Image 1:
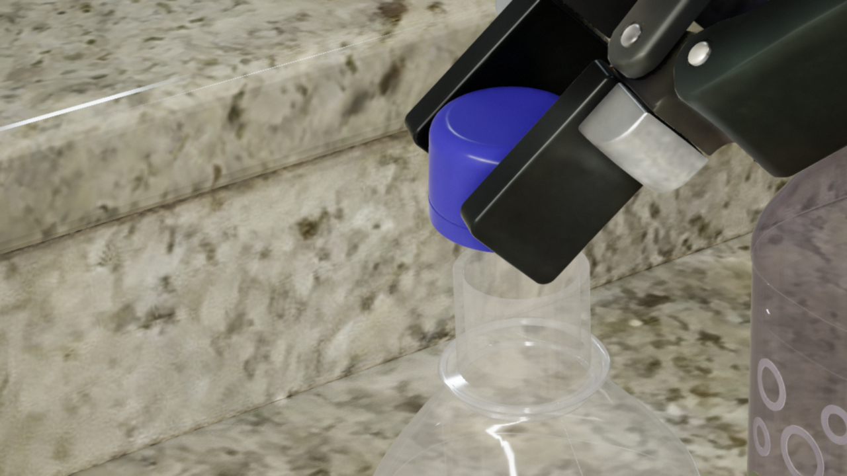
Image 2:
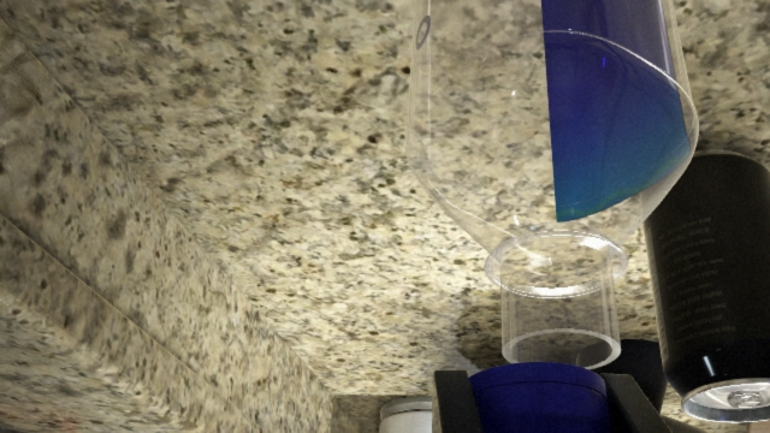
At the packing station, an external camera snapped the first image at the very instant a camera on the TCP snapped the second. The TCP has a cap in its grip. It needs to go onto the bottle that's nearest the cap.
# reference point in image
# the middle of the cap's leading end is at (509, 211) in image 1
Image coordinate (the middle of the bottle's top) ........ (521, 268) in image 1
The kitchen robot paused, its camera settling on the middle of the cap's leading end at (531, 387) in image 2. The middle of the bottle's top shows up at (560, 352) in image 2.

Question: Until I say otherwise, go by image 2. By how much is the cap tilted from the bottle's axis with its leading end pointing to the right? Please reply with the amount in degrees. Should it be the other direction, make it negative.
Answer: -2
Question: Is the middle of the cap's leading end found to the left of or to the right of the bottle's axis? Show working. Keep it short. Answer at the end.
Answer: Leading end at (531, 387), bottle at (560, 352)
Gap along the axis ≈ 8.5 mm
Pushed straight on, it lands at (530, 349)
Its miss has a component of 30.3 px to the left
Scale that way ≈ 4.7 px/mm
Offset = 30.3 / 4.7 = 6.4 mm
=> Left
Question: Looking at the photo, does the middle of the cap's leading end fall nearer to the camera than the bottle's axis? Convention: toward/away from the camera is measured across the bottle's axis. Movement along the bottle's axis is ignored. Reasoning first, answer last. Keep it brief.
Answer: Image 2: leading end at (531, 387), bottle at (560, 352)
Image 1: leading end at (509, 211), bottle at (521, 268)
Let g be the gap along the axis, d the offset away from image 2's camera, and s the offset to the right in image 2
s ≈ -6.5 mm
In image 2 it looks 7.2 mm out along the axis: 0.93 g + 0.37 d + 0.01 s = 7.2
In image 1 it looks -1.7 mm across the axis (right is positive): -0.87 d + 0.49 s = -1.7
Solving: g = 8.5 mm, d = -1.7 mm
=> Yes
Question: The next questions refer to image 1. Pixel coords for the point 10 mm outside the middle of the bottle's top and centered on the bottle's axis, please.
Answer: (519, 221)
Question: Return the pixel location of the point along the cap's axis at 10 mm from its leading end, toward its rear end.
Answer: (509, 164)
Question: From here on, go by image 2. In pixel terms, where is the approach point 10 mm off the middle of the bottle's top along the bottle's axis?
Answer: (563, 396)
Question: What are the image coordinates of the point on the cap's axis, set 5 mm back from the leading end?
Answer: (533, 410)
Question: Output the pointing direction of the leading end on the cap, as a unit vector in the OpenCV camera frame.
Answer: [0.03, -0.85, 0.53]
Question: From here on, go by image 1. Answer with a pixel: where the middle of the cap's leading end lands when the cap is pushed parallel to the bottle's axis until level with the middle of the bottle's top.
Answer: (511, 251)
